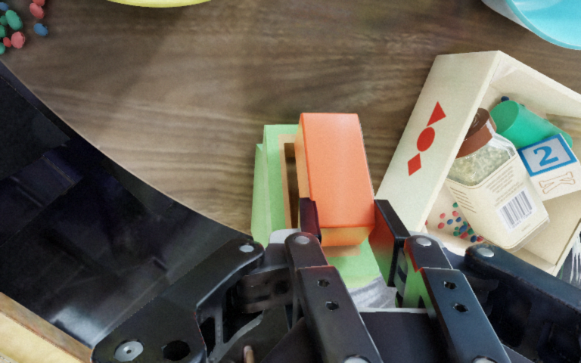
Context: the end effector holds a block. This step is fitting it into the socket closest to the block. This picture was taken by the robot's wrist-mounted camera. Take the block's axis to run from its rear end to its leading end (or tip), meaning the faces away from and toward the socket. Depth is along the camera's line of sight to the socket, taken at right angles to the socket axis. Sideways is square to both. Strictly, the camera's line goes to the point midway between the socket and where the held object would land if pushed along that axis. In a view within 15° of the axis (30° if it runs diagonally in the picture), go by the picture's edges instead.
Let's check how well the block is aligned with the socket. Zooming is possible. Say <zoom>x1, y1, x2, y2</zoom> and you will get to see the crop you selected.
<zoom>220, 140, 400, 320</zoom>
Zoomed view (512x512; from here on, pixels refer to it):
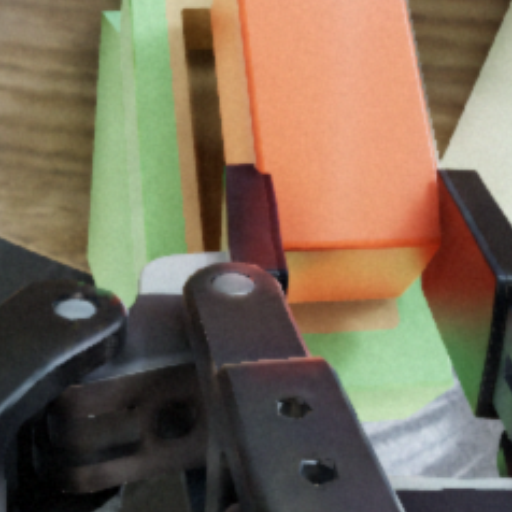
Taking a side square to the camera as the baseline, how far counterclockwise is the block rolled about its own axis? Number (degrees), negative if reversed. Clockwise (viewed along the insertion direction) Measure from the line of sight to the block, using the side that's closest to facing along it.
+32
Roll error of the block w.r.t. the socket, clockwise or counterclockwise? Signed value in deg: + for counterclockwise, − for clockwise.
0
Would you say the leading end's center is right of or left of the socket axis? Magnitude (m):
right, 0.005 m
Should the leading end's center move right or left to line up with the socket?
left
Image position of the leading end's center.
(300, 146)
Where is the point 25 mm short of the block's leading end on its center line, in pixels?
(333, 84)
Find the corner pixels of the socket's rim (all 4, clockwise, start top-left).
(180, 8), (331, 5), (379, 296), (208, 306)
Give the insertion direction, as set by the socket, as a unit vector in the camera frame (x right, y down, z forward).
[-0.11, 0.44, 0.89]
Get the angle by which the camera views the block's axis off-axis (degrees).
28°
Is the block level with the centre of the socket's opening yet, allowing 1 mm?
yes
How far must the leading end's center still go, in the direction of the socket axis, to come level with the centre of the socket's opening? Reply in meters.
0.001 m
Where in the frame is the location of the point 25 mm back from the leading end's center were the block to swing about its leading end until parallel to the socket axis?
(329, 84)
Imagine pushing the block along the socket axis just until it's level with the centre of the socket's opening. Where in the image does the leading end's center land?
(299, 148)
